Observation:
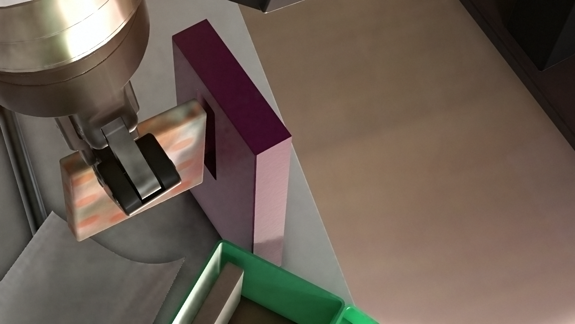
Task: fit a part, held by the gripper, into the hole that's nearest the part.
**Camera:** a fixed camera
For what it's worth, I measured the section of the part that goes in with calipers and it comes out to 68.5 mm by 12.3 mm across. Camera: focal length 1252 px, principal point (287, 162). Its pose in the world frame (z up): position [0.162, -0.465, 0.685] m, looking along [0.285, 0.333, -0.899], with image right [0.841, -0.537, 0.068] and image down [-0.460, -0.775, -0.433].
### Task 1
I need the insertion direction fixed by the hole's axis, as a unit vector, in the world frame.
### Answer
[1.00, 0.00, 0.00]
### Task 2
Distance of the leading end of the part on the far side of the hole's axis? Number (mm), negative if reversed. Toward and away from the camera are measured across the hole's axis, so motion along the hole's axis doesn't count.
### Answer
-0.1
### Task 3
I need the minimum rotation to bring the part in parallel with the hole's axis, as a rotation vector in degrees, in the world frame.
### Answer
[0, -4, 0]
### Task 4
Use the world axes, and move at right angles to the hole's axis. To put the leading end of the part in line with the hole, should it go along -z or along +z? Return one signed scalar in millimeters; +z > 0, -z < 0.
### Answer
0.0
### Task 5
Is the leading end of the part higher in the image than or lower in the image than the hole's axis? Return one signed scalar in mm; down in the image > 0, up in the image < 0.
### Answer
0.2
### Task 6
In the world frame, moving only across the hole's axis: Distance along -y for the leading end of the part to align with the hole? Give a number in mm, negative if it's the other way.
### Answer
-0.3
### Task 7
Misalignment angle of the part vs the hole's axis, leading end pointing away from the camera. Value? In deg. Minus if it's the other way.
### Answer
4
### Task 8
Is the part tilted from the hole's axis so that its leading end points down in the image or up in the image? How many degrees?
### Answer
1 deg down
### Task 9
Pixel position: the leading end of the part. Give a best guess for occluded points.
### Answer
(199, 141)
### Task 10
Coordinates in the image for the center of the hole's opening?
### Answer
(207, 136)
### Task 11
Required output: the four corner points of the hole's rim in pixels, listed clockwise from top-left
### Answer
(196, 87), (214, 112), (216, 181), (200, 158)
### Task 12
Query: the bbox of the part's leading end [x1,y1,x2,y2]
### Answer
[192, 96, 207, 182]
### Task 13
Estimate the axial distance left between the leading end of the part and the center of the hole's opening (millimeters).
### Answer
4.6
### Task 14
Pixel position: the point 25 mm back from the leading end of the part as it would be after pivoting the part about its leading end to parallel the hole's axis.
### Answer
(157, 163)
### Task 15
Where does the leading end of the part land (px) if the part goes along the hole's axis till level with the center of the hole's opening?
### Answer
(207, 137)
